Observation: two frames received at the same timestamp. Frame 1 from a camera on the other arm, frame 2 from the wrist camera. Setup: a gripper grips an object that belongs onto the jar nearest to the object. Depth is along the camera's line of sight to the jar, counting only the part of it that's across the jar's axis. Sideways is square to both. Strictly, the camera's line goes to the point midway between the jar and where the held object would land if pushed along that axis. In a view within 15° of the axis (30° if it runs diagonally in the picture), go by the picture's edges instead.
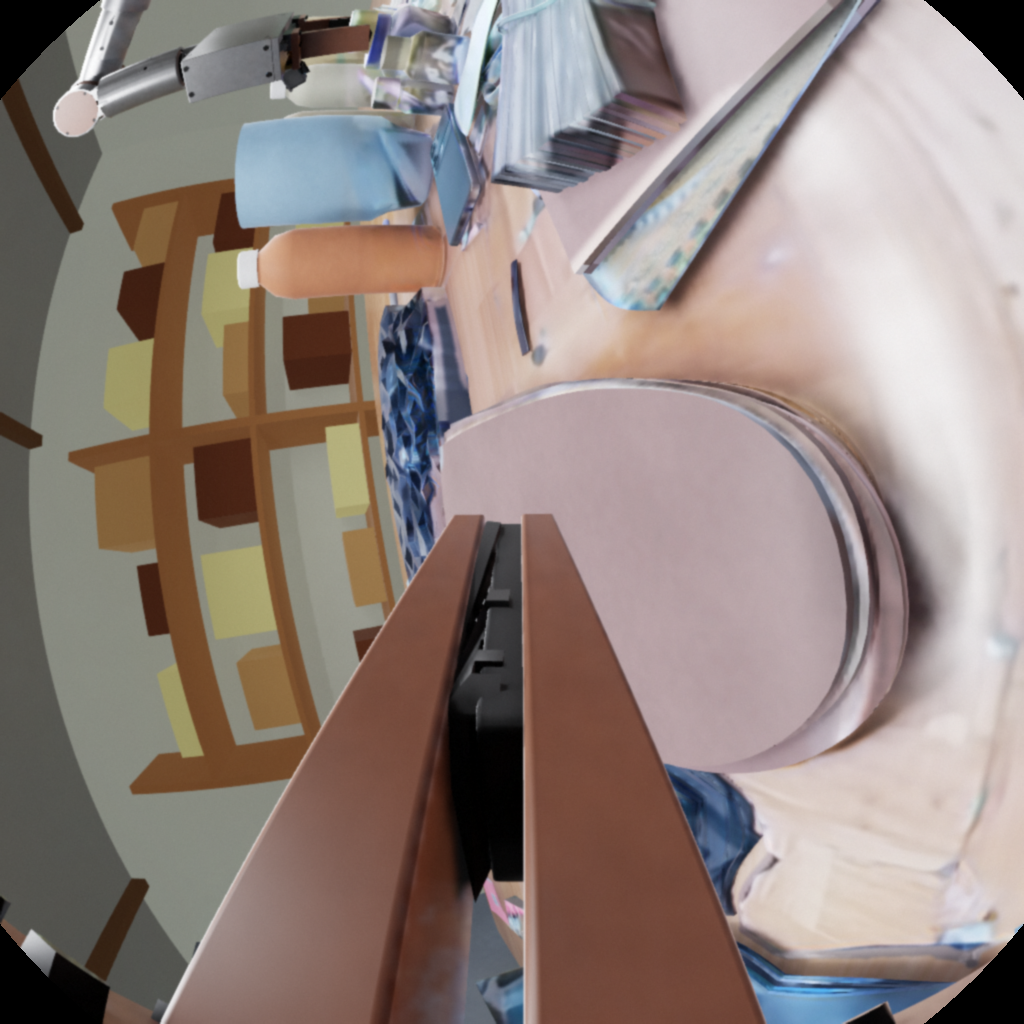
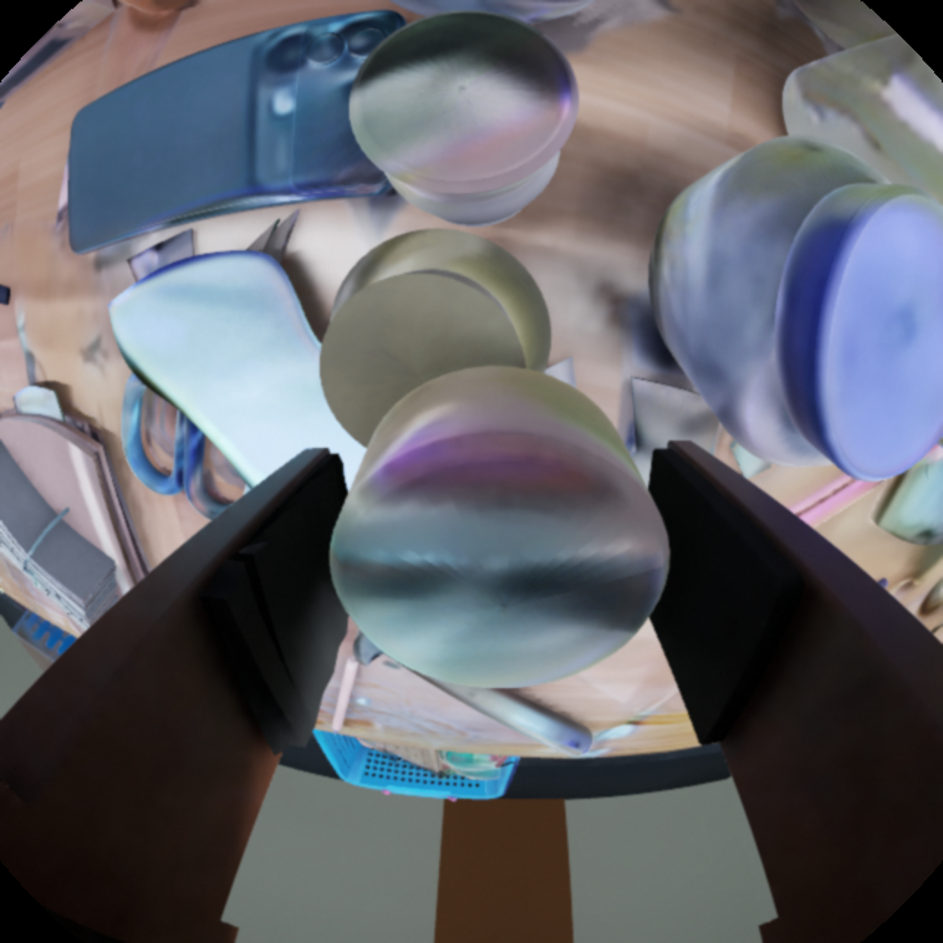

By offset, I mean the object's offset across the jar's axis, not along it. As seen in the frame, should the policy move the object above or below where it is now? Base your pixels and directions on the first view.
Below
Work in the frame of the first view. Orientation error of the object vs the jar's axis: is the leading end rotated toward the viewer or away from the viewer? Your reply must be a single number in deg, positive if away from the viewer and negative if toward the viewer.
1
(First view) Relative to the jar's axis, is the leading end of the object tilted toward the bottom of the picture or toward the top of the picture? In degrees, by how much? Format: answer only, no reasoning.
2° down
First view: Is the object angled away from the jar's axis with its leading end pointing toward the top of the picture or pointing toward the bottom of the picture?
Down
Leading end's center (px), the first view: [372, 32]
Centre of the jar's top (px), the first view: [383, 52]
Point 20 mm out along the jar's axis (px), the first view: [362, 51]
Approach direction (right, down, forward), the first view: [0.91, -0.15, 0.38]
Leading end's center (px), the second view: [497, 504]
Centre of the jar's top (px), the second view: [420, 376]
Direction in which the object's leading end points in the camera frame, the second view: [0.03, -0.53, 0.85]
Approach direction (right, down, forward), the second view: [0.03, -0.50, 0.86]
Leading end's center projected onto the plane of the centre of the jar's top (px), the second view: [496, 465]
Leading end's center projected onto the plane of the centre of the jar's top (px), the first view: [386, 33]
